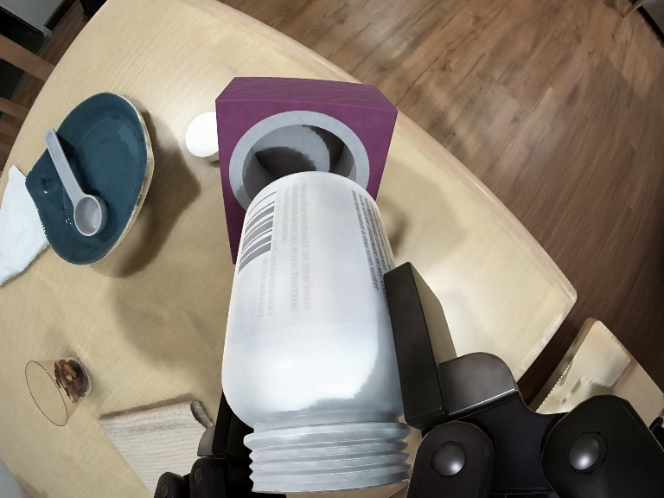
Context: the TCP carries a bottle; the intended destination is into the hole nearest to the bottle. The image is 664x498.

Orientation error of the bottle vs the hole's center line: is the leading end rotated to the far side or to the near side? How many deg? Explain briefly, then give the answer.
If it were straight, the bottle would be seen about 41° from end-on
It's seen about 41° from end-on
Its rear end leans 41 - 41 = 0°
So: 0 deg
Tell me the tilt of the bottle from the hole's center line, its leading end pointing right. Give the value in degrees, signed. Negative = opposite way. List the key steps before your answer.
Leading end at (312, 225)
50 mm back along its center line: (320, 349)
If it were straight, that would be at (323, 348)
The difference has a component of 3.1 px left
At about 3.73 px/mm, that's 3.1 / 3.73 = 0.8 mm
Its rear end leans asin(0.8 / 50) = 1° that way, so its leading end points right
So: 1
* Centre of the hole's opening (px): (299, 177)
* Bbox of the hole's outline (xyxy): [242, 124, 356, 221]
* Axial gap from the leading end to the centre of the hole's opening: 34.7 mm
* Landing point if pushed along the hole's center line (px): (308, 177)
